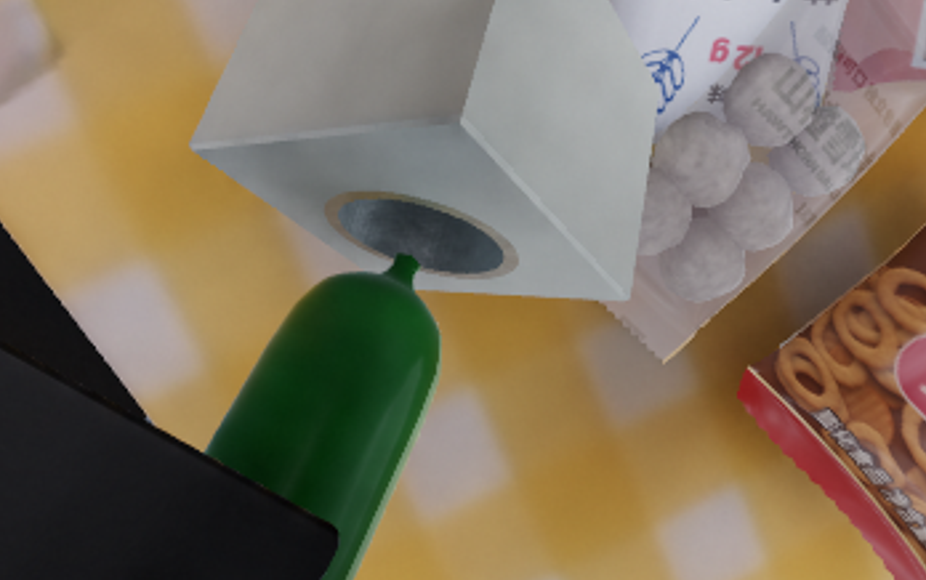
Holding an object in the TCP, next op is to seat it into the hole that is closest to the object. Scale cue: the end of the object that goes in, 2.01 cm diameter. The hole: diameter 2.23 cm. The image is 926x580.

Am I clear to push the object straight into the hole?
Not yet. Swing the object's tail end 10° right, pivoting on its leading end. Move the object 3.8 mm towards the camera. Then guide it straight in.

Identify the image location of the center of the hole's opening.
(419, 238)

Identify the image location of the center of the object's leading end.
(411, 254)

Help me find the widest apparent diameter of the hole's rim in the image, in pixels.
171

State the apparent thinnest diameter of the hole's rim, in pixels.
60

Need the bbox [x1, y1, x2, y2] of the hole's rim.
[338, 198, 503, 273]

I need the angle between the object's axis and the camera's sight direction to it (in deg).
71

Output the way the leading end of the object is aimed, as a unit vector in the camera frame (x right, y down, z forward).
[0.42, -0.78, 0.47]

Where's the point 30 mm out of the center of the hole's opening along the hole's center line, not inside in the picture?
(349, 482)

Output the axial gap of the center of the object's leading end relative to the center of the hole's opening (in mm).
1.2

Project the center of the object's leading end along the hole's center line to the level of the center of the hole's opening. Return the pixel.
(413, 247)
